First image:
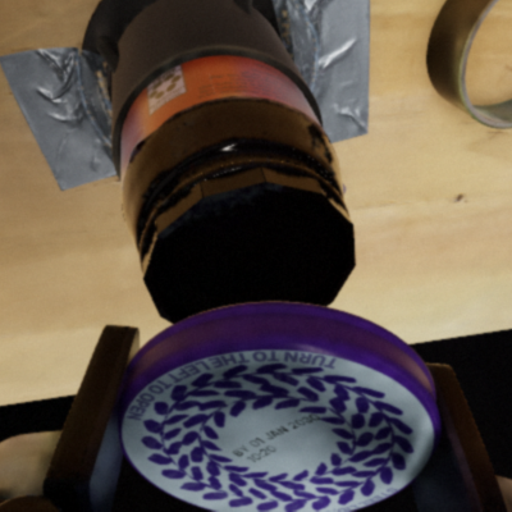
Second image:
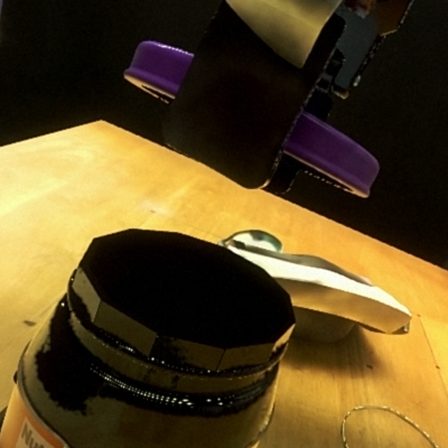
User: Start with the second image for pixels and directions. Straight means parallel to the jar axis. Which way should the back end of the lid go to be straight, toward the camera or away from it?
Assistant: Toward the camera, by 13°.
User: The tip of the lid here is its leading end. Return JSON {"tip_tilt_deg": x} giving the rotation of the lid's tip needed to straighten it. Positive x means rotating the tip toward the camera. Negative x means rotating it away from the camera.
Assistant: {"tip_tilt_deg": -13}
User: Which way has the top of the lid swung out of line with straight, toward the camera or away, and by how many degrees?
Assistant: Away from the camera, 13°
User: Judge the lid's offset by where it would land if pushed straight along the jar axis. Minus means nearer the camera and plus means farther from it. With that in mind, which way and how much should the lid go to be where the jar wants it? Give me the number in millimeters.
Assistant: -2.8 mm
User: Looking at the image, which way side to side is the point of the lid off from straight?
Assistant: Left
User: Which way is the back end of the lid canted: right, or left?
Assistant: It's canted right.
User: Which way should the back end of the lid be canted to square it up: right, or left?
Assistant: It should be canted left.
